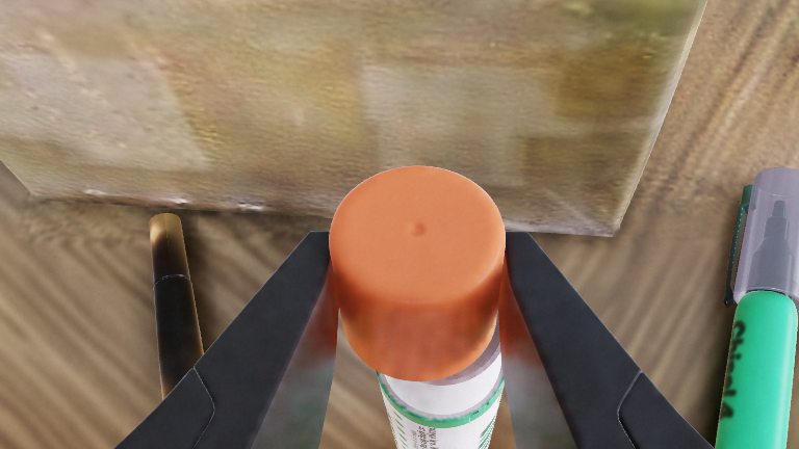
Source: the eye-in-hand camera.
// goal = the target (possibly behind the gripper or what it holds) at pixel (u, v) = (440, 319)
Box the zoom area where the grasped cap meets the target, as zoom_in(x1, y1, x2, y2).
zoom_in(280, 139, 590, 449)
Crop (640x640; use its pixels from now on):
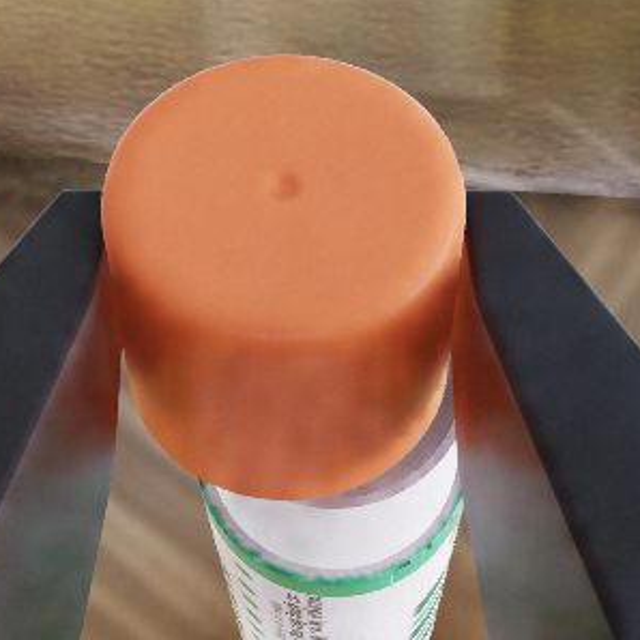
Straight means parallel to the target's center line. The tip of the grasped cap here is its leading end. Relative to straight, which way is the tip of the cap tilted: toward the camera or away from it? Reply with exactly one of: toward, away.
toward
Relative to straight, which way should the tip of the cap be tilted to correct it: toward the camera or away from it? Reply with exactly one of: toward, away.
away
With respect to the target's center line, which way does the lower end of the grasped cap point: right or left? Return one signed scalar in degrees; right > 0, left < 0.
-1
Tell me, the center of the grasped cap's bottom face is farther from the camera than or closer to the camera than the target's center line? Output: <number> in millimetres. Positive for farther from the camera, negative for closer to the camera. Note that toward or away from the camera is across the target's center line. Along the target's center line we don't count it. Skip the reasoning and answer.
+0.6
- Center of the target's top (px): [332, 372]
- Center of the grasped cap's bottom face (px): [287, 354]
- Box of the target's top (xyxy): [192, 245, 472, 509]
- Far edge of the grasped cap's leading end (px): [281, 224]
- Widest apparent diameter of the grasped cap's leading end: 319 px
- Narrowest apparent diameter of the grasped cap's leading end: 276 px
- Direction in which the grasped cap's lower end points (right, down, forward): [0.03, 0.60, 0.80]
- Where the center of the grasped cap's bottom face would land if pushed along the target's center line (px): [288, 368]
